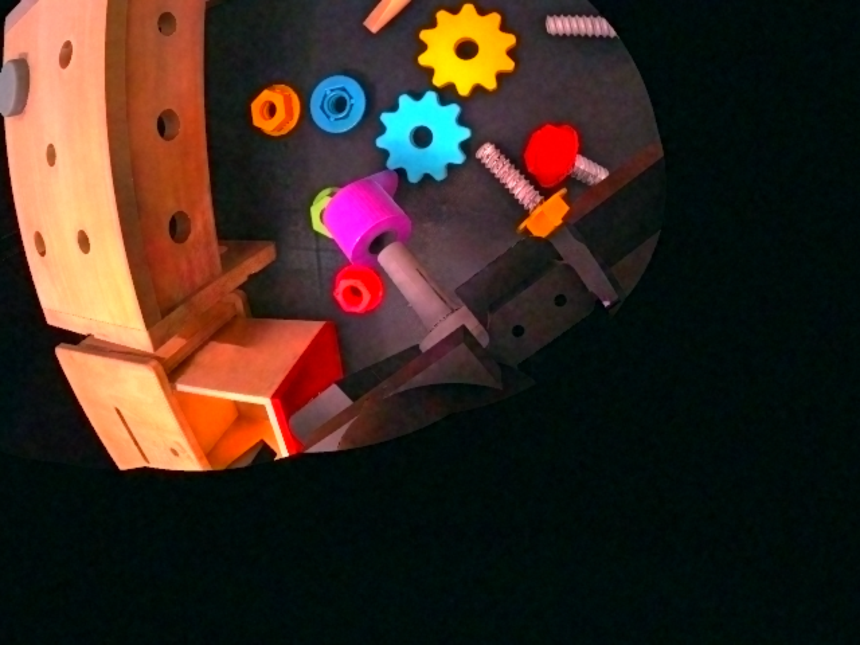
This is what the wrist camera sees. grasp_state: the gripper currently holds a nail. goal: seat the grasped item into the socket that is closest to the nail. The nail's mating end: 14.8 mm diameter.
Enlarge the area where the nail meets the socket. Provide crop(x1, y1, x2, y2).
crop(330, 210, 470, 350)
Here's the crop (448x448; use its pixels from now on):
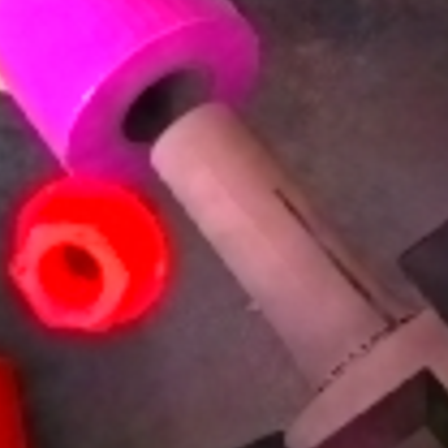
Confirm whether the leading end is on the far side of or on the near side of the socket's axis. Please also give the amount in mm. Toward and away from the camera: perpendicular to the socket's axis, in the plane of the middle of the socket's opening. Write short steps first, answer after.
Leading end at (188, 133), socket at (165, 106)
Gap along the axis ≈ 7.2 mm
Pushed straight in, it lands at (162, 101)
Its miss has a component of 6.1 px to the near side
Scale that way ≈ 3.29 px/mm
Offset = 6.1 / 3.29 = 1.9 mm
Answer: near side, 1.9 mm
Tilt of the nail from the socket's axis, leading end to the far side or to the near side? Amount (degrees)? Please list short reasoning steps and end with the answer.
Leading end at (188, 133)
30 mm back along its center line: (311, 286)
If it were straight, that would be at (307, 282)
The difference has a component of 6.5 px to the far side
At about 2.39 px/mm, that's 6.5 / 2.39 = 2.7 mm
Its back end leans asin(2.7 / 30) = 5° that way, so its leading end points to the near side
Answer: near side, 5°
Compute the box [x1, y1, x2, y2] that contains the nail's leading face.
[149, 100, 226, 166]
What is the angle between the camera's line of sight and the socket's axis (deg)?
60°
